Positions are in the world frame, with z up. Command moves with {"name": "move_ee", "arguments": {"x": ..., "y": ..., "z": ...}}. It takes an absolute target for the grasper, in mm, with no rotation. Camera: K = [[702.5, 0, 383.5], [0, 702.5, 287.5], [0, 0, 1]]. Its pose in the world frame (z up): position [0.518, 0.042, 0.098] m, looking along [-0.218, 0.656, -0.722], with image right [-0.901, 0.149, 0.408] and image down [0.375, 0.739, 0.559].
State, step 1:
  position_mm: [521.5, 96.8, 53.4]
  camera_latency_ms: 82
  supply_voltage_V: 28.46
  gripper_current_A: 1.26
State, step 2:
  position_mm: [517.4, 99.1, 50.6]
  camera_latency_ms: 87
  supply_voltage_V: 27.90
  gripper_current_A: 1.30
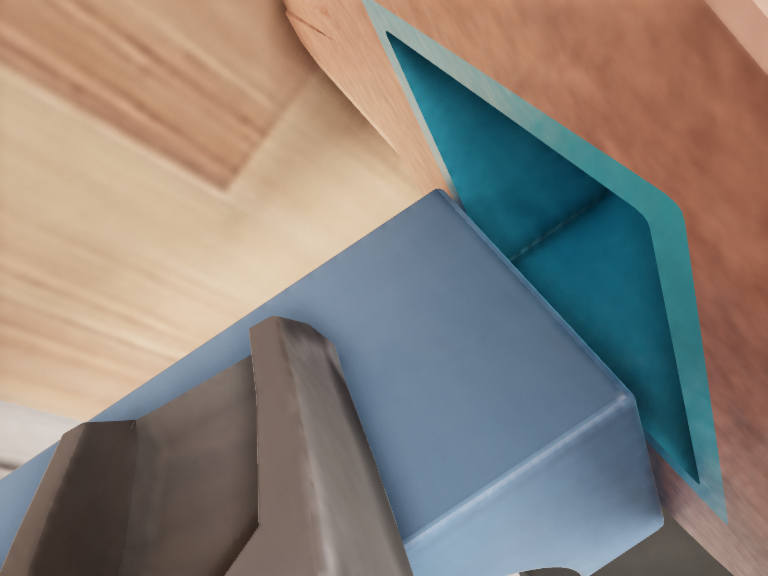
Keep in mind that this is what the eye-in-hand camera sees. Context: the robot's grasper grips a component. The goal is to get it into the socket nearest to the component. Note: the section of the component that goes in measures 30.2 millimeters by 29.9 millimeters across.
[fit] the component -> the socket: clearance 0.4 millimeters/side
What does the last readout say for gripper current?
1.30 A

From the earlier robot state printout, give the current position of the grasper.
[517.4, 99.1, 50.6]

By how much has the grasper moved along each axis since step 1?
[-4.1, 2.3, -2.8]
